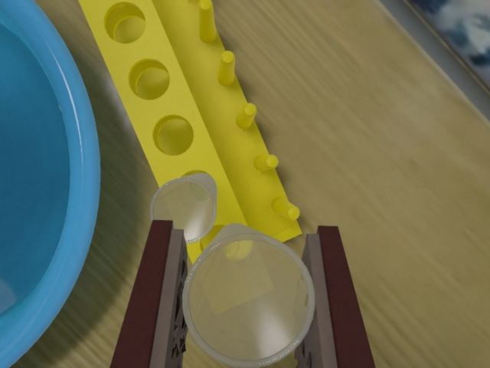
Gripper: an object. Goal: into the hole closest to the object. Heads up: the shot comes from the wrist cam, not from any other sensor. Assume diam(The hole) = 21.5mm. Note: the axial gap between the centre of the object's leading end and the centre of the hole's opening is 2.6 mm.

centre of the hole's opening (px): (220, 245)
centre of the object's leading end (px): (235, 241)
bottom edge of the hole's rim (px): (220, 265)
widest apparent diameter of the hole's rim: 41 px
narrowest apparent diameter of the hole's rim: 40 px
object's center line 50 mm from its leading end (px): (236, 246)
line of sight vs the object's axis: 3°
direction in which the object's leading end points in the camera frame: [-0.03, 0.07, 1.00]
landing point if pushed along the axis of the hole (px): (235, 240)
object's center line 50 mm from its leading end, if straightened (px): (239, 257)
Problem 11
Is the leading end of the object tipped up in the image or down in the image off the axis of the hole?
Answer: down
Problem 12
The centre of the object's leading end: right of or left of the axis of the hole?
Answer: right
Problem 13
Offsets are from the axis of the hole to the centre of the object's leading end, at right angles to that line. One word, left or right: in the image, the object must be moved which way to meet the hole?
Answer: left
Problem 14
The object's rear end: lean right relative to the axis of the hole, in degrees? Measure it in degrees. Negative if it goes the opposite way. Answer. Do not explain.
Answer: -1
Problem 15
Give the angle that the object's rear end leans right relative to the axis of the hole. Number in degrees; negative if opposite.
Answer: -1
